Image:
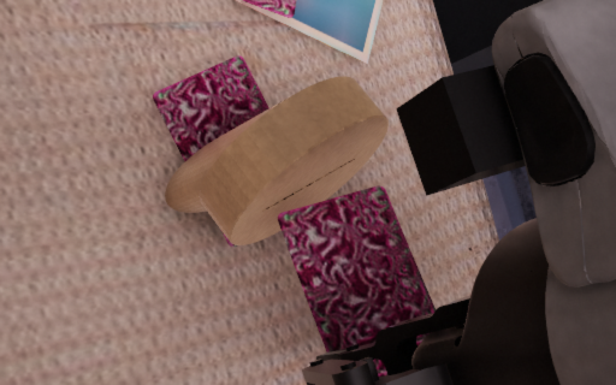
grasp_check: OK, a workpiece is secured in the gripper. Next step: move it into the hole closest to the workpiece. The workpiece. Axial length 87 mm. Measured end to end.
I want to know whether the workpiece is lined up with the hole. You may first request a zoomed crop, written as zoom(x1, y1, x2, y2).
zoom(210, 55, 540, 385)
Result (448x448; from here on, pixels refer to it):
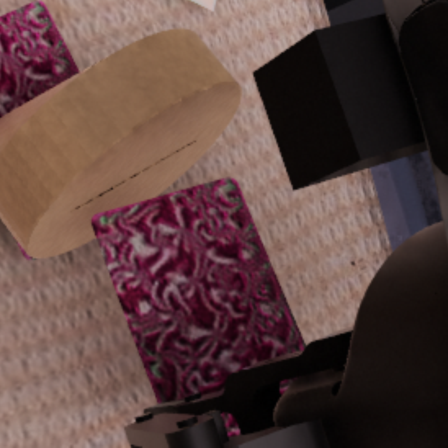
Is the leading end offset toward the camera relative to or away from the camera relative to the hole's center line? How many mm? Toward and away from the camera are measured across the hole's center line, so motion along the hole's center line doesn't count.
Unclear from this view: somewhere between 8 mm toward and 2 mm away. I'd look again from closer, or from another side.
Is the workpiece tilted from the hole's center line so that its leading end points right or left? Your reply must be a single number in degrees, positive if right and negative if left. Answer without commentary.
16
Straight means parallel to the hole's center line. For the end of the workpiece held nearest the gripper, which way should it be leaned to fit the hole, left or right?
right
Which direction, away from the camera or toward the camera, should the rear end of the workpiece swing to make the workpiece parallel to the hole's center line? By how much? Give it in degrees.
0°
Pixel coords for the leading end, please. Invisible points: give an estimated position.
(163, 195)
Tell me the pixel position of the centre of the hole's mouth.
(136, 174)
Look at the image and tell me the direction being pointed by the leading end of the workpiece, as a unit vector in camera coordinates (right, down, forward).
[-0.36, -0.91, 0.23]
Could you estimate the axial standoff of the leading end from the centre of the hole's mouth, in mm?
12
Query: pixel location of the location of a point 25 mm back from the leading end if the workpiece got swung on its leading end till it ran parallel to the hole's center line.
(209, 253)
